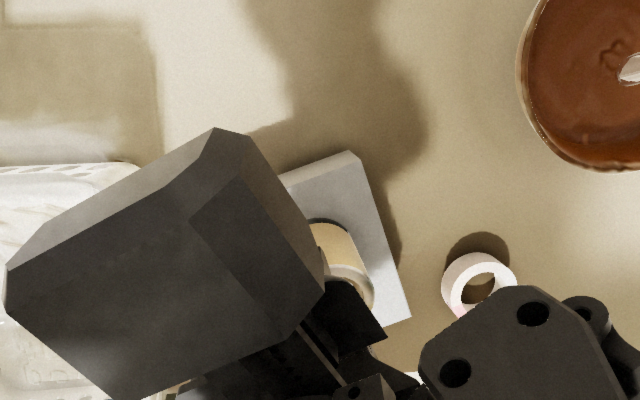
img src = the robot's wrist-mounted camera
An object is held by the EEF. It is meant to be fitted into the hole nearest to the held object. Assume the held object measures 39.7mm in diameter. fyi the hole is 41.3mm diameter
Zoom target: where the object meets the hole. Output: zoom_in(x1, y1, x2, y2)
zoom_in(240, 170, 390, 320)
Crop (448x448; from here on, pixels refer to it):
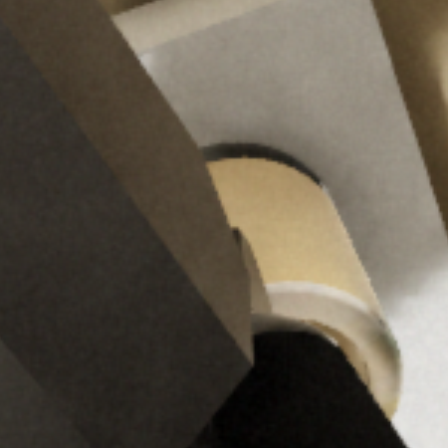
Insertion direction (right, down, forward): [-0.11, -0.25, 0.96]
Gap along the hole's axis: 11.1 mm
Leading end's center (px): [234, 256]
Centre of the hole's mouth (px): [233, 247]
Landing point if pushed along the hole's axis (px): [228, 234]
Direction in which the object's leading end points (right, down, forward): [-0.17, -0.42, 0.89]
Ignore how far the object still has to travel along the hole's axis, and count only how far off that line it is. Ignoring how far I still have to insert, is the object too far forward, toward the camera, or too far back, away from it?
It's too far forward.
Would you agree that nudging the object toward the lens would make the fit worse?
Yes
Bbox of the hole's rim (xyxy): [123, 142, 340, 348]
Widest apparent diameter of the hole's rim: 221 px
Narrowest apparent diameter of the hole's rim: 204 px
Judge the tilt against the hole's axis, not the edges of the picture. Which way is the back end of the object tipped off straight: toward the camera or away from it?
The back end is tipped away from the camera.
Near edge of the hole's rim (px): [204, 146]
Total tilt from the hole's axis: 11°
